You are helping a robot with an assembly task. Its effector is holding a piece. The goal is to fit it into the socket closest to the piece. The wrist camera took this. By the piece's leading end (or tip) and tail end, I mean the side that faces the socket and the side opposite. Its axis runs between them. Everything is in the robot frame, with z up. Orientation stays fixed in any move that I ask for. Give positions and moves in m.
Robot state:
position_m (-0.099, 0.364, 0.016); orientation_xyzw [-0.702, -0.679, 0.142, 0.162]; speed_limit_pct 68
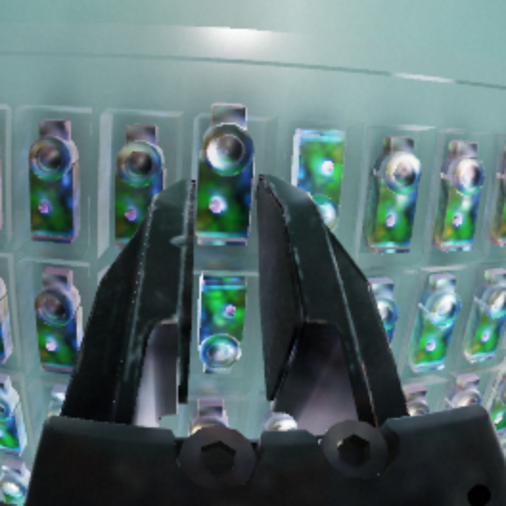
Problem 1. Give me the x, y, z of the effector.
(-0.099, 0.364, 0.016)
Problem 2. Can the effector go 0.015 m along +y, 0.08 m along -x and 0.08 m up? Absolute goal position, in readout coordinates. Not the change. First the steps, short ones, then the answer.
Now at (-0.099, 0.364, 0.016)
Move by (-0.080, 0.015, 0.080)
x: -0.099 - 0.080 = -0.179
y: 0.364 + 0.015 = 0.379
z: 0.016 + 0.080 = 0.096
=> (-0.179, 0.379, 0.096)
